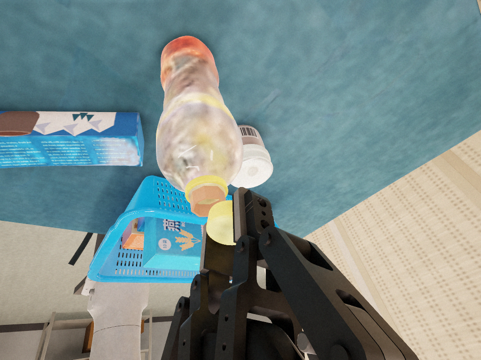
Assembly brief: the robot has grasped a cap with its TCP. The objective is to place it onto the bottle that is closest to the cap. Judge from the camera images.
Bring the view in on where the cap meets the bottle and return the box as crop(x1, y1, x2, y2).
crop(180, 160, 300, 280)
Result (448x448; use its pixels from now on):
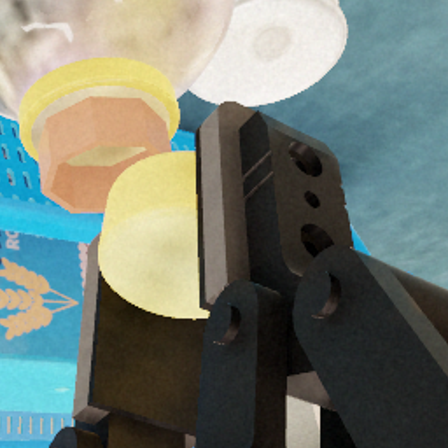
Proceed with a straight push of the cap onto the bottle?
Not yet. Tilt the cap's rear end 13 deg right and 11 deg away from the camera, pivoting on its leading end. Shift the cap 14 mm left. Then guide it straight on.
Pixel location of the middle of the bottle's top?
[108, 178]
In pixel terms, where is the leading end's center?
[191, 206]
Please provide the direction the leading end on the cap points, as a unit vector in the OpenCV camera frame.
[0.04, -0.65, 0.76]
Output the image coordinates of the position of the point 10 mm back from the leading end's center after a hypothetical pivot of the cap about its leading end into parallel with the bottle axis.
[202, 256]
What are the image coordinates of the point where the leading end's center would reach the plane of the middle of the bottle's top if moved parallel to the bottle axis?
[183, 164]
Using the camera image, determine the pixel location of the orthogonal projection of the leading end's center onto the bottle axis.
[114, 221]
